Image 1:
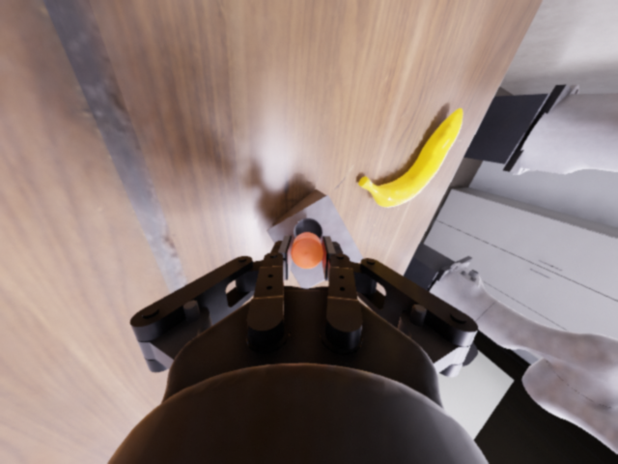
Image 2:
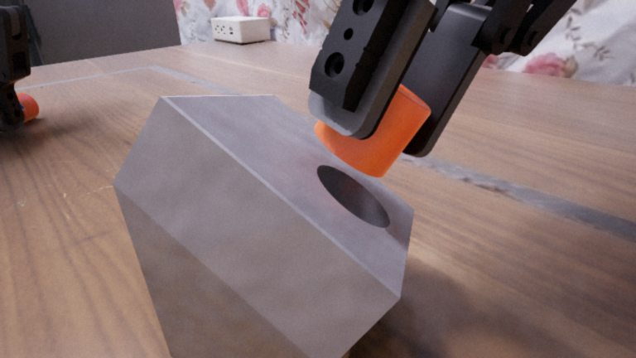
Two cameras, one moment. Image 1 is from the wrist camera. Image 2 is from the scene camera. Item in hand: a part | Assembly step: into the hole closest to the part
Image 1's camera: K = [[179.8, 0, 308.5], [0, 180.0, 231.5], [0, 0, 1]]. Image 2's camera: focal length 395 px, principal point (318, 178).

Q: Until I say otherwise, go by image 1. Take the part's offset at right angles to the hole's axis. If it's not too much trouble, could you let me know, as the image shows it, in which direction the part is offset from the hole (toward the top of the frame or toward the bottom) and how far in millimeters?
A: Toward the bottom of the frame, 11.8 mm

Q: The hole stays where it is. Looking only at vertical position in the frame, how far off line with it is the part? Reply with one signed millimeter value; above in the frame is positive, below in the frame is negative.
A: -11.8 mm

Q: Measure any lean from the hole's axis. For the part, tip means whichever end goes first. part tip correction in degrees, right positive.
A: 3

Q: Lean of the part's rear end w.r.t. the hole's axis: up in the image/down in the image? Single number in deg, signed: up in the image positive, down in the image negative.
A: -1

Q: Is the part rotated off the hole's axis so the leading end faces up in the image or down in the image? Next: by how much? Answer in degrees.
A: up, 1°
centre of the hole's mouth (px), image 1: (307, 232)
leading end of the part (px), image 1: (307, 246)
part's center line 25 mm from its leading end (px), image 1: (307, 253)
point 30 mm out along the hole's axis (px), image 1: (305, 238)
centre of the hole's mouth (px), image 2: (354, 195)
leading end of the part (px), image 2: (349, 150)
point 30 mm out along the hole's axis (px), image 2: (417, 118)
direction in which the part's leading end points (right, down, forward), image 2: [-0.54, 0.76, 0.37]
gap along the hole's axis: 8.7 mm
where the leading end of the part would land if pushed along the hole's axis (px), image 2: (333, 170)
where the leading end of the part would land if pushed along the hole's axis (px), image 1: (307, 244)

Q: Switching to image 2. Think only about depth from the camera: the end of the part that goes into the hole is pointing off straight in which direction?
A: Away from the camera
